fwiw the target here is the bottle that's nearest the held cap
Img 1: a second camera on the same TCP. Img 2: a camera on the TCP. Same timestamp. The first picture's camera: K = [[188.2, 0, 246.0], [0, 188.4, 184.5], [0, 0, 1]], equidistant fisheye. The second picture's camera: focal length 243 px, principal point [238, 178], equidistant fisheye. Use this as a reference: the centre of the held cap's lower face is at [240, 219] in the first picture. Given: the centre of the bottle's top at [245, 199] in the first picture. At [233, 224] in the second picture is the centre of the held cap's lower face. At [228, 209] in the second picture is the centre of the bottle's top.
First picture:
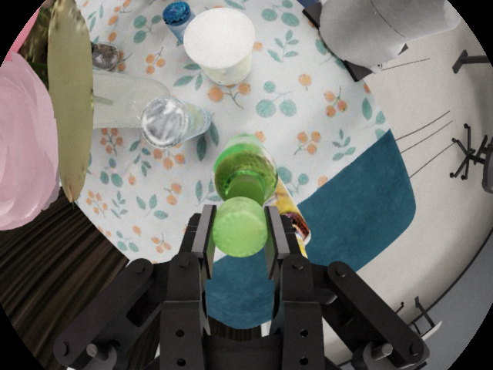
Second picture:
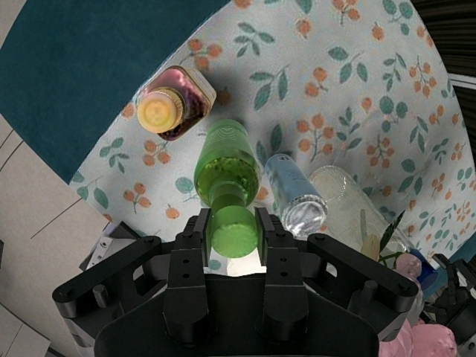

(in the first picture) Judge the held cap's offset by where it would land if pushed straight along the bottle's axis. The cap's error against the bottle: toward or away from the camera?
Away

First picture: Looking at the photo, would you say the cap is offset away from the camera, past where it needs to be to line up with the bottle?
Yes

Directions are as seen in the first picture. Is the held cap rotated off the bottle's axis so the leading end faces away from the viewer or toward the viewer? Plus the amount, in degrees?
1 degree away
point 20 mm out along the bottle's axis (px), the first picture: [245, 212]
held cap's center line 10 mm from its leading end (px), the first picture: [240, 228]
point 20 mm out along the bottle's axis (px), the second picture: [228, 225]
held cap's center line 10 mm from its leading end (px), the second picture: [234, 233]
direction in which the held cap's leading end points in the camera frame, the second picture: [-0.06, -0.42, 0.91]
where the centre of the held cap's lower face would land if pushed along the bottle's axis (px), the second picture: [232, 206]
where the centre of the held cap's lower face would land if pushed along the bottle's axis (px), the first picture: [240, 202]

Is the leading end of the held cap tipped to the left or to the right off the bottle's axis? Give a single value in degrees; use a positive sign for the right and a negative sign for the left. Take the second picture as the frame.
-1
